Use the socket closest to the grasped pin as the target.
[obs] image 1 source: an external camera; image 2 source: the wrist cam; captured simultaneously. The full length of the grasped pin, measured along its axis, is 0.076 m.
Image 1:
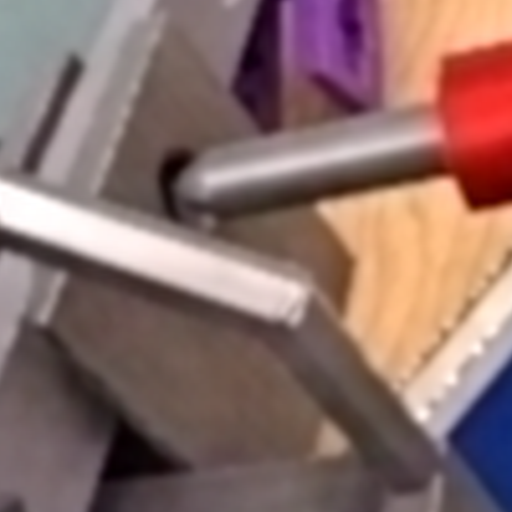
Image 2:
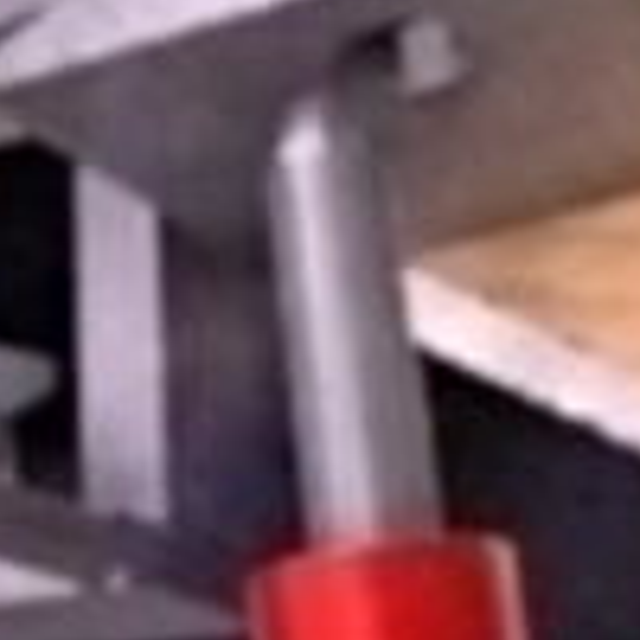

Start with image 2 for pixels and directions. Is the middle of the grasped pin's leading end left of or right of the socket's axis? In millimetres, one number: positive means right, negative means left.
-6.5
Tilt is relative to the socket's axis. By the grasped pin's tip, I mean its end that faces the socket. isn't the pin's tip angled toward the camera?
yes
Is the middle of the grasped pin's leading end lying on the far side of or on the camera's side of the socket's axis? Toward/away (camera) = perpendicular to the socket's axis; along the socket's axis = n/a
camera's side
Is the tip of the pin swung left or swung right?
It's swung left.
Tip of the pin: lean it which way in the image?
Right
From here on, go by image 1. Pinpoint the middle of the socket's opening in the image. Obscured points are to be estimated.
(187, 191)
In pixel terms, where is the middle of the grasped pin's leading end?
(185, 192)
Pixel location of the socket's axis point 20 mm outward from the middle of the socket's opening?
(331, 151)
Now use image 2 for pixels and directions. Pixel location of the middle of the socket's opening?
(404, 56)
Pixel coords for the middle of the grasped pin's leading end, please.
(319, 104)
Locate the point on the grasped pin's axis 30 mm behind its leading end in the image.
(372, 512)
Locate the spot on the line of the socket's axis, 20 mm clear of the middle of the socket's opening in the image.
(429, 311)
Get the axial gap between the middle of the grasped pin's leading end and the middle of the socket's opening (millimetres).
4.1 mm
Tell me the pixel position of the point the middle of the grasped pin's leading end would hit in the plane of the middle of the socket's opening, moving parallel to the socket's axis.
(316, 53)
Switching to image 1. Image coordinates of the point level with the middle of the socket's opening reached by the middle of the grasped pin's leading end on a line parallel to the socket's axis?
(156, 200)
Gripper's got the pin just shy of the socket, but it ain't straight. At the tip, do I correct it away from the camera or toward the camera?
Away
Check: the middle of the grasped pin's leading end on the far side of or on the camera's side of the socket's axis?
camera's side
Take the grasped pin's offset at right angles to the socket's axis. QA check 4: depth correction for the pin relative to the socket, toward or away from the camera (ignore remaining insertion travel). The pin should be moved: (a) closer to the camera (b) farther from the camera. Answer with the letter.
b
